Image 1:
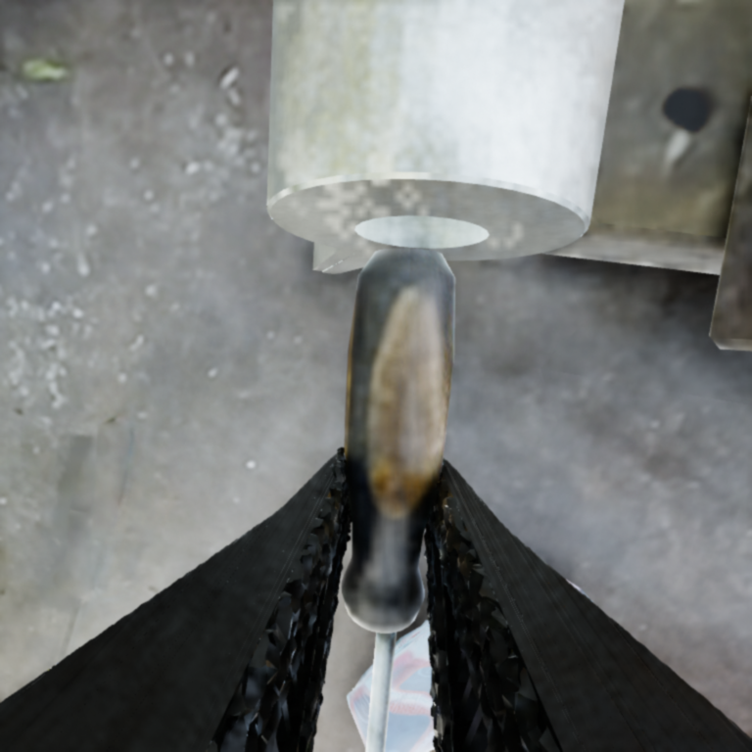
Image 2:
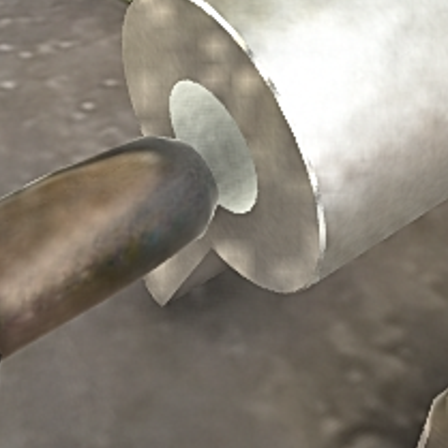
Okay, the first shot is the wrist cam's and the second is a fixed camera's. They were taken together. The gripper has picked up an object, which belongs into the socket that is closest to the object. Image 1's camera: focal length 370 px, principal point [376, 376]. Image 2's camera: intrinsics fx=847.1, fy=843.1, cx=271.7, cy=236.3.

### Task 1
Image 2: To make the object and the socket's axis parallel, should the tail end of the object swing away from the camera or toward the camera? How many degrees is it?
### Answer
0 degrees

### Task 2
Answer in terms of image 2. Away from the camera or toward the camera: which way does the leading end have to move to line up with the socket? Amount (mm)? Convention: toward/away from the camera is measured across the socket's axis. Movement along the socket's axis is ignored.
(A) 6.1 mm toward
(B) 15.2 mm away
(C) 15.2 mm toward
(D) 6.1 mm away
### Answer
A

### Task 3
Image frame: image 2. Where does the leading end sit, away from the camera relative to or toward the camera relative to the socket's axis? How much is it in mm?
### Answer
6.1 mm away

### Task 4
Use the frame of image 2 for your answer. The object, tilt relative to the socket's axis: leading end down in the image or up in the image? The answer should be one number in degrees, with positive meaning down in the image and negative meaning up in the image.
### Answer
0

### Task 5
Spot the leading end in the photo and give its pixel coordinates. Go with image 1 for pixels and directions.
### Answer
[409, 249]

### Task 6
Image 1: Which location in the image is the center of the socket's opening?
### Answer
[420, 234]

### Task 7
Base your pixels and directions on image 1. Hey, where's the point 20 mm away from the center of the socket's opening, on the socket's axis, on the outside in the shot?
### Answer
[411, 335]

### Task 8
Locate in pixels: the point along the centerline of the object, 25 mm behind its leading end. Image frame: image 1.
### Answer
[399, 363]

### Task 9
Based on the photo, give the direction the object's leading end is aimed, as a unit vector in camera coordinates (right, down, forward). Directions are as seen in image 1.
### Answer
[0.07, -0.99, -0.15]

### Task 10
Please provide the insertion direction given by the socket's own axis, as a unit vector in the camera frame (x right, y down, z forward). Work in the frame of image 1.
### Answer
[0.08, -0.99, -0.15]

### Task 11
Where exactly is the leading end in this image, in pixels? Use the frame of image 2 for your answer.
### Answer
[199, 173]

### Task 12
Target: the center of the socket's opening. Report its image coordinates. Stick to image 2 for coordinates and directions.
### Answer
[212, 149]

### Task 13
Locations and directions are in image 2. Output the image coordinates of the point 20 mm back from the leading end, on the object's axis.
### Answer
[104, 224]

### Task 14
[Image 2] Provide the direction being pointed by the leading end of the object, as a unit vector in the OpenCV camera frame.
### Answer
[0.78, -0.47, 0.41]

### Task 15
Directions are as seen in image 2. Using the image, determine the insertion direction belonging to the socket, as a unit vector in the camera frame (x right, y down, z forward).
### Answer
[0.78, -0.47, 0.41]

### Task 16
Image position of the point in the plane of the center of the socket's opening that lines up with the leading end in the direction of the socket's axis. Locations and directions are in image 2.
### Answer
[207, 169]

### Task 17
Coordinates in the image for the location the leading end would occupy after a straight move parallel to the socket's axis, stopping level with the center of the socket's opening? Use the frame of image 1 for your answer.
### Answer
[409, 241]
